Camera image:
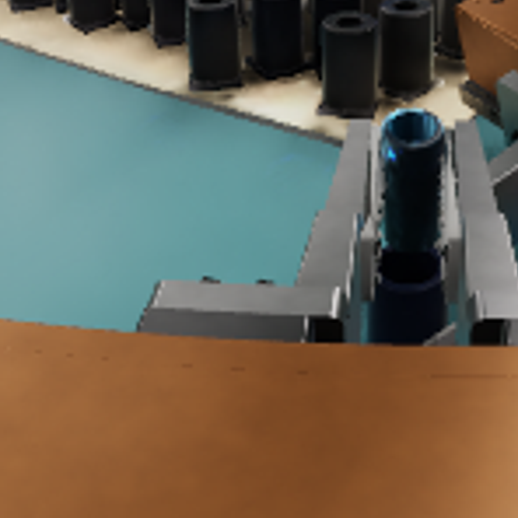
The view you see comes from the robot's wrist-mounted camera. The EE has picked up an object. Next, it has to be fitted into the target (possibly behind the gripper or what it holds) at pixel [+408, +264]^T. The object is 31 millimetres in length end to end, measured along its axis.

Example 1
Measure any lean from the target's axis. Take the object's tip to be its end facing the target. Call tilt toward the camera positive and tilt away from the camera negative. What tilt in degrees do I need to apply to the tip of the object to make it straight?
+11°
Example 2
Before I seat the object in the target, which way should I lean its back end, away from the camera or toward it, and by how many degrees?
Away from the camera, by 11 degrees.
